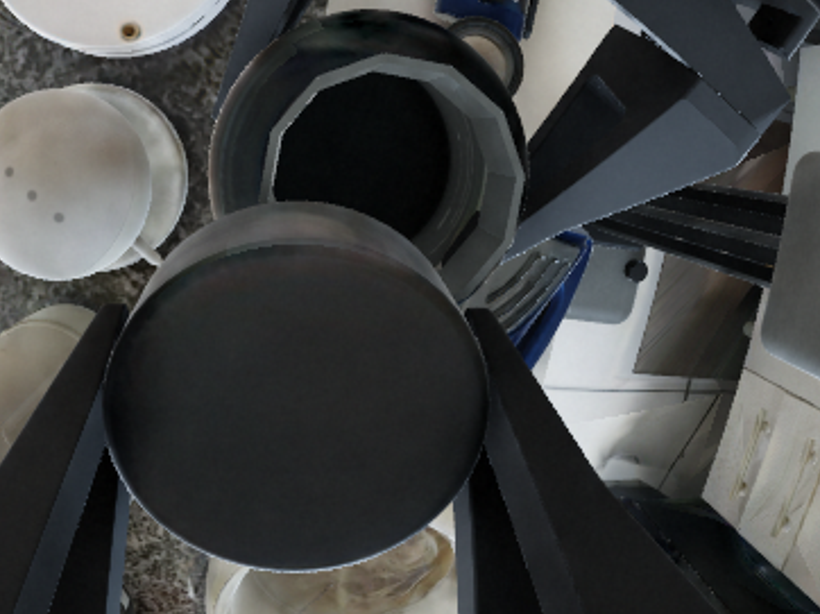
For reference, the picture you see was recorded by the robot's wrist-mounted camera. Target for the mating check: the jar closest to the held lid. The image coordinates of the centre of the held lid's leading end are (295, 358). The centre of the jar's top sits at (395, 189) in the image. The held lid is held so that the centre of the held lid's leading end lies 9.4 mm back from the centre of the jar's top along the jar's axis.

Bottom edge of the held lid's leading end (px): (293, 491)
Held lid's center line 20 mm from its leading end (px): (299, 431)
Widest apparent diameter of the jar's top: 267 px
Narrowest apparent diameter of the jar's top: 259 px
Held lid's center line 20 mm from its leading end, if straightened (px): (296, 412)
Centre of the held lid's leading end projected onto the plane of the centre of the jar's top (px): (295, 339)

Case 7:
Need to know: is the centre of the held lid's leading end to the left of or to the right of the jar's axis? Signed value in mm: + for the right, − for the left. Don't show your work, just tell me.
-15.0

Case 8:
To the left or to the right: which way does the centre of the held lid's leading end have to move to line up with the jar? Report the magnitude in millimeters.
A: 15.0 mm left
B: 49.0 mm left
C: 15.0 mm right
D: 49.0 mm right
C

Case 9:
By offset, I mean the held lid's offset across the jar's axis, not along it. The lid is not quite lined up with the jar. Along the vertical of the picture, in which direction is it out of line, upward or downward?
Downward

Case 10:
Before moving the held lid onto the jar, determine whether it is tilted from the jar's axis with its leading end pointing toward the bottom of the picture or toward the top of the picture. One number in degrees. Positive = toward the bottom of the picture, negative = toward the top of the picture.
-7
